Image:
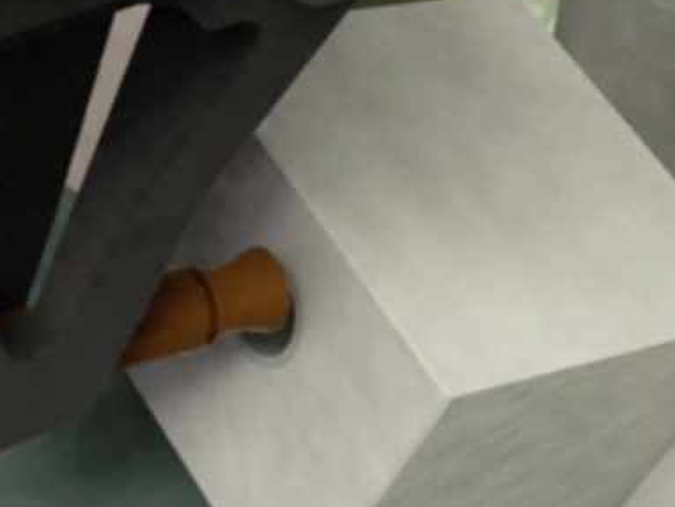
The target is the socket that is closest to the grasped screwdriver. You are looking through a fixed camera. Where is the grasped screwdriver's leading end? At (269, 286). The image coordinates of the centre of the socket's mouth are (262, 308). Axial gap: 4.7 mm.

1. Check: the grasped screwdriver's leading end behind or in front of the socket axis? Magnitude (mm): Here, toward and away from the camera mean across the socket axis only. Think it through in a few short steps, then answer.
Leading end at (269, 286), socket at (262, 308)
Gap along the axis ≈ 4.7 mm
Pushed straight in, it lands at (301, 279)
Its miss has a component of 44.8 px toward the viewer
Scale that way ≈ 5.67 px/mm
Offset = 44.8 / 5.67 = 7.9 mm
Answer: 7.9 mm in front
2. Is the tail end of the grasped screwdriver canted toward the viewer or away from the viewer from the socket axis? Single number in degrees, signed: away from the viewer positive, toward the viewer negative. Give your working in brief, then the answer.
Leading end at (269, 286)
10 mm back along its center line: (190, 307)
If it were straight, that would be at (199, 301)
The difference has a component of 11.3 px away from the viewer
At about 5.63 px/mm, that's 11.3 / 5.63 = 2.0 mm
Its tail end leans asin(2.0 / 10) = 12° that way, so its leading end points toward the viewer
Answer: 12
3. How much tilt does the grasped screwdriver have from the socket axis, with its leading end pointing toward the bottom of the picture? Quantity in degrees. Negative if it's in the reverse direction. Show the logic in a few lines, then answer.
Leading end at (269, 286)
10 mm back along its center line: (190, 307)
If it were straight, that would be at (199, 301)
The difference has a component of 4.2 px toward the bottom of the picture
At about 9.33 px/mm, that's 4.2 / 9.33 = 0.5 mm
Its tail end leans asin(0.5 / 10) = 3° that way, so its leading end points toward the top of the picture
Answer: -3
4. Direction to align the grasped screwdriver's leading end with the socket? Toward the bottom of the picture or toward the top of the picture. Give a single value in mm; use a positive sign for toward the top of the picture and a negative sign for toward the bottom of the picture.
-2.2
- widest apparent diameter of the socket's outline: 99 px
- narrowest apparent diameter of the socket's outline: 62 px
